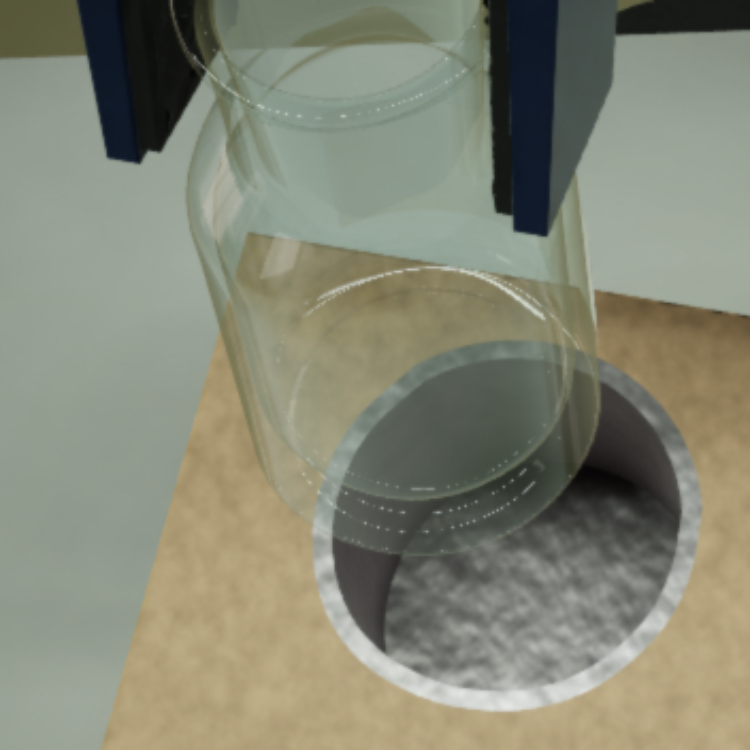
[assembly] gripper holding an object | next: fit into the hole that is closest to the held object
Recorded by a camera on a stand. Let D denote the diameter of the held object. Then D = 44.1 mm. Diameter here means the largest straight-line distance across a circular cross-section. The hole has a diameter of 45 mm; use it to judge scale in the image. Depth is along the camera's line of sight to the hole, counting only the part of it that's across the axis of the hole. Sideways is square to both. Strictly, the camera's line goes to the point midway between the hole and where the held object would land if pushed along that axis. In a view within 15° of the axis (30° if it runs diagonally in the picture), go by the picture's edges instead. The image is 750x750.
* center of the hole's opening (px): (504, 523)
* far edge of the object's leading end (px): (363, 271)
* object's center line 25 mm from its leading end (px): (405, 304)
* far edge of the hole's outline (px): (437, 374)
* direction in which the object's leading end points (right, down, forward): [0.06, 0.46, 0.88]
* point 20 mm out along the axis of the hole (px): (480, 469)
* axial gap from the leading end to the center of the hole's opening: 14 mm
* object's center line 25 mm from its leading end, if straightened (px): (391, 330)
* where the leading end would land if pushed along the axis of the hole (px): (443, 446)
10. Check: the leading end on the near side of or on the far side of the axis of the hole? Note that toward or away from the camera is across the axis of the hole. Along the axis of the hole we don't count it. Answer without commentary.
far side
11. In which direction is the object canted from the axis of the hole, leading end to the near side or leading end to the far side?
near side
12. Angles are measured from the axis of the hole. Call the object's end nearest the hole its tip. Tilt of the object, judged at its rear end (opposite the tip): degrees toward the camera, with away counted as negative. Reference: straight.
-6°
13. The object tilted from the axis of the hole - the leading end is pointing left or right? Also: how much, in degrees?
left, 6°
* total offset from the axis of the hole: 14 mm
